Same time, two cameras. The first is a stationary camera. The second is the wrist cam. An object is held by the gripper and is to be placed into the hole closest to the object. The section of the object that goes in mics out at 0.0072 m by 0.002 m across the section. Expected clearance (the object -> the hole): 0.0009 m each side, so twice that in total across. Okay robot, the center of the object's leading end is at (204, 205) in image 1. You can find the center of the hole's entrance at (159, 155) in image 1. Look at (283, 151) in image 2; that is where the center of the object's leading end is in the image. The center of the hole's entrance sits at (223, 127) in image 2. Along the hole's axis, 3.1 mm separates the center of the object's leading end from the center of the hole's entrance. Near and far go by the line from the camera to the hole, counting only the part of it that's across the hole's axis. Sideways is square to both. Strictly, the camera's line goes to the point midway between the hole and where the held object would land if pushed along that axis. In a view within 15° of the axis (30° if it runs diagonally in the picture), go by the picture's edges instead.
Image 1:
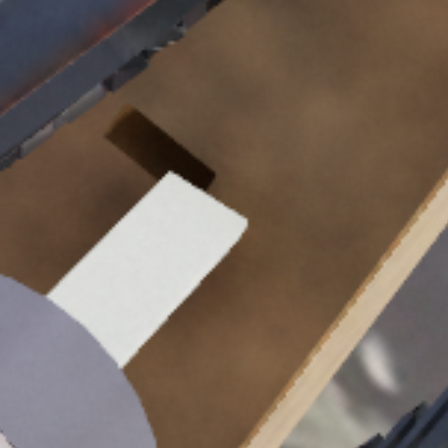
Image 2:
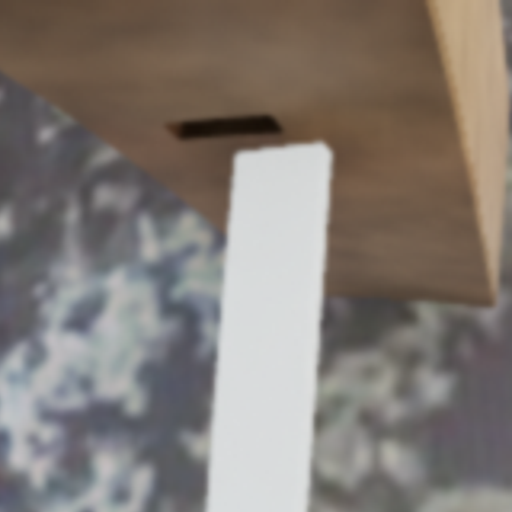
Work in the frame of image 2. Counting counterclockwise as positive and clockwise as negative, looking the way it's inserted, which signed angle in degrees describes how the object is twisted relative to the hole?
6°

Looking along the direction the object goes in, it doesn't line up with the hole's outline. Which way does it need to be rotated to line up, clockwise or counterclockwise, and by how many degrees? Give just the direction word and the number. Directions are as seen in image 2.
clockwise 6

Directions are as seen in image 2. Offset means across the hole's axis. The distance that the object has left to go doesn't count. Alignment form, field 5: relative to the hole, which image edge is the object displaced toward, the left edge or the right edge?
Right edge

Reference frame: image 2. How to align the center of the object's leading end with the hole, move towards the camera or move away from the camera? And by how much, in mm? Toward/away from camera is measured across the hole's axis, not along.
2.5 mm away

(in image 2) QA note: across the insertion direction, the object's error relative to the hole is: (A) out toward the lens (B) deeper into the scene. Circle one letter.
A

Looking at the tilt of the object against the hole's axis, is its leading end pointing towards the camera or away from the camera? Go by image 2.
Away

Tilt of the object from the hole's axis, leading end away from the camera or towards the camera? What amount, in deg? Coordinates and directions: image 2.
8 degrees away

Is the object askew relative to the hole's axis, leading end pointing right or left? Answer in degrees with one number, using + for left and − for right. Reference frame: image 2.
0
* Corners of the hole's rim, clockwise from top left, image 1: (126, 101), (217, 174), (193, 208), (102, 135)
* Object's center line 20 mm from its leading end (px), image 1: (127, 286)
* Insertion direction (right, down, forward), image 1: [0.43, -0.32, 0.85]
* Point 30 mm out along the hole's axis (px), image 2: (196, 466)
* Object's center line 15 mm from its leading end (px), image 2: (270, 315)
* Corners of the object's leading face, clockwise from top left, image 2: (234, 151), (324, 140), (332, 153), (244, 162)
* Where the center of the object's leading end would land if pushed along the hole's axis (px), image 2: (286, 119)
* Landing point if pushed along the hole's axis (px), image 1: (219, 190)

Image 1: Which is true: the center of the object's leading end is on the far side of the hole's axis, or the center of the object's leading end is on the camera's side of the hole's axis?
Camera's side

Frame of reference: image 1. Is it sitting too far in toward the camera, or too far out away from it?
Too far in toward the camera
